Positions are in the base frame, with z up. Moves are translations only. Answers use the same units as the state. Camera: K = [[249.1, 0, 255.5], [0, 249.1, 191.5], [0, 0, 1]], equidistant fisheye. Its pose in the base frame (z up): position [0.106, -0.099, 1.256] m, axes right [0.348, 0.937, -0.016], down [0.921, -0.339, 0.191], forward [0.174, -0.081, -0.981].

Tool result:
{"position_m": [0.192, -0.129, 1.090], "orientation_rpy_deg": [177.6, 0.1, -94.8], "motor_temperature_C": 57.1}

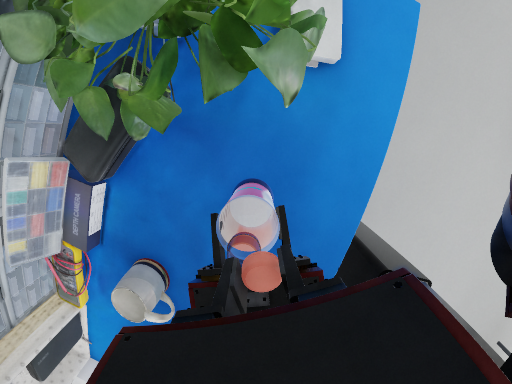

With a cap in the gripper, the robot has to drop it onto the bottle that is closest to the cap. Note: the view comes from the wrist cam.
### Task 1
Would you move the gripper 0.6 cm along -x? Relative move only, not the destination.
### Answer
[-0.006, 0.000, 0.000]

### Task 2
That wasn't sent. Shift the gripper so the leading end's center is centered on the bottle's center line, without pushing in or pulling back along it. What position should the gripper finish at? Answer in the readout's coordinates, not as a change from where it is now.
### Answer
[0.182, -0.141, 1.090]
